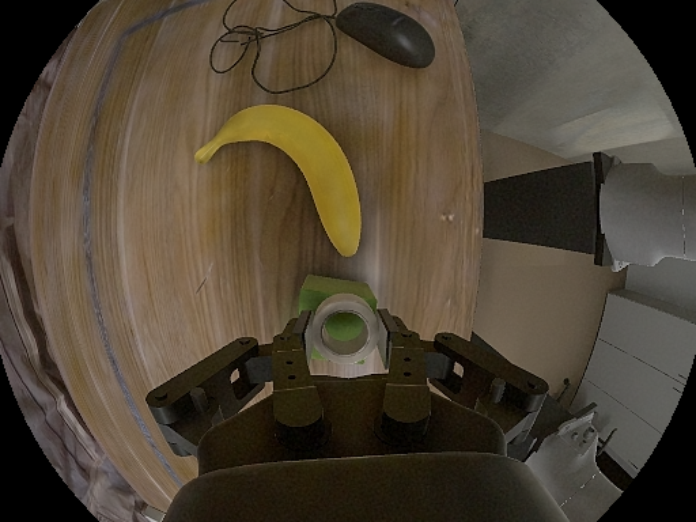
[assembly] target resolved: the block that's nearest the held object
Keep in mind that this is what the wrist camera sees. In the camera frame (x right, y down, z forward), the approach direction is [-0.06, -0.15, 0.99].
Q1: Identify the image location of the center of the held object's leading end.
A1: (344, 322)
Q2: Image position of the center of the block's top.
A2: (334, 330)
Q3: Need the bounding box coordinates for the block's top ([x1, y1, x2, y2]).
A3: [293, 288, 378, 365]
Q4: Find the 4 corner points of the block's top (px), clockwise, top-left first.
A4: (300, 288), (378, 300), (364, 365), (293, 356)
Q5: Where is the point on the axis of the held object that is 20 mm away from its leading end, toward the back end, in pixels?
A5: (345, 332)
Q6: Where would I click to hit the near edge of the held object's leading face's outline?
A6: (342, 292)
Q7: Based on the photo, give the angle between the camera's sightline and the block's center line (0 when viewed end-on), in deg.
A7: 25°
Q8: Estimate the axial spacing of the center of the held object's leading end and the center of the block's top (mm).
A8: 11.9 mm
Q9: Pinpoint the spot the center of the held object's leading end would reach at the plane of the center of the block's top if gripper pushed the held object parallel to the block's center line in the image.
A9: (343, 315)
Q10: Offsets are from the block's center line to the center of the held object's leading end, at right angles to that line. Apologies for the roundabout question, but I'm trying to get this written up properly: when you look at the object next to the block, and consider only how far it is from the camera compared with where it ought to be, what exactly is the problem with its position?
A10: It's too close to the camera
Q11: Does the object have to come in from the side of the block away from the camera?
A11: No
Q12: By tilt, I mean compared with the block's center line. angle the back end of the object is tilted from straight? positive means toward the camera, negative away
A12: +6°
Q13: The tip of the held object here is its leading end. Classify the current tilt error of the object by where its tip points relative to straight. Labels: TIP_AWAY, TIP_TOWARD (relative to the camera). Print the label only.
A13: TIP_AWAY
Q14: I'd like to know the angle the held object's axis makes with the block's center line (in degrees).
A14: 6°
